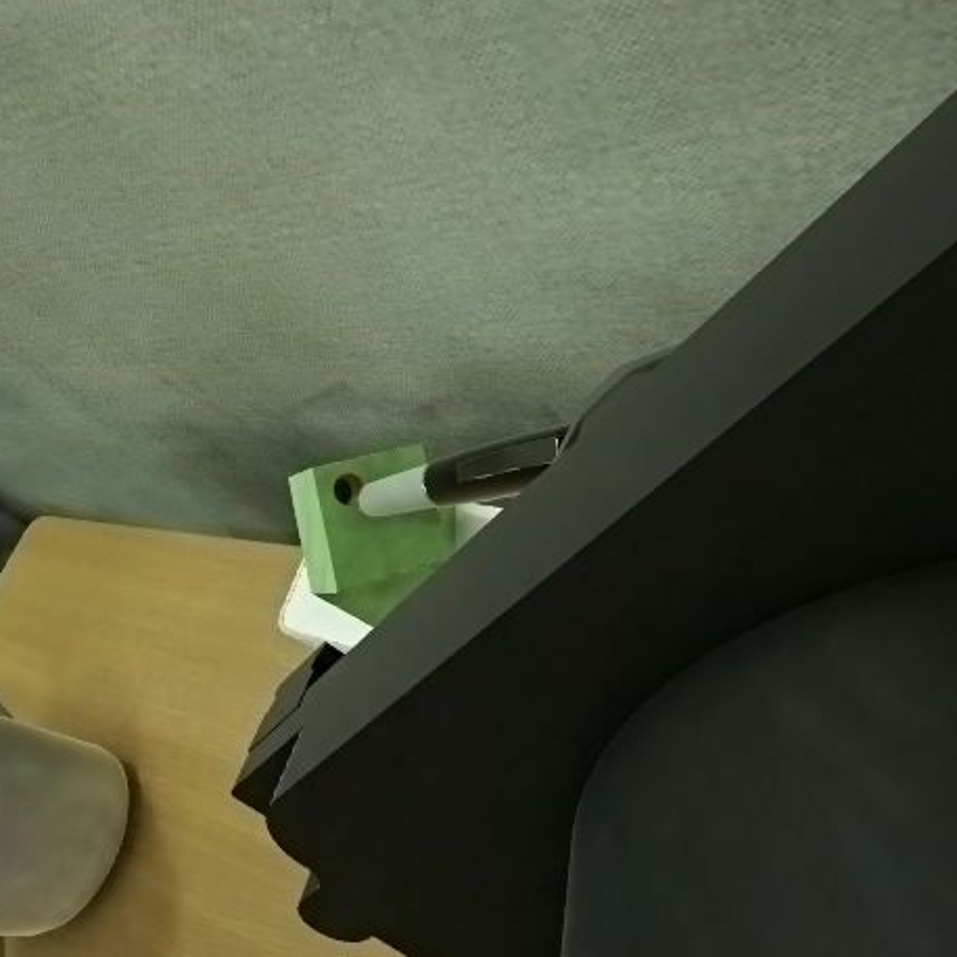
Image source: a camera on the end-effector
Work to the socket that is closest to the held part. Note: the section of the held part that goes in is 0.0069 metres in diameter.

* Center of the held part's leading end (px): x=353, y=504
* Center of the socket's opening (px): x=349, y=489
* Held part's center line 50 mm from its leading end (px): x=415, y=489
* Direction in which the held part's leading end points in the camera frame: [-0.48, 0.29, 0.83]
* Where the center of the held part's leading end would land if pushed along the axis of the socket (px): x=350, y=505
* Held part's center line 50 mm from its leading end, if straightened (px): x=416, y=487
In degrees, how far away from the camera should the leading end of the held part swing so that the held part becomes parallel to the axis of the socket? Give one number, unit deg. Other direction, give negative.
-0.4
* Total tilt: 0.6°
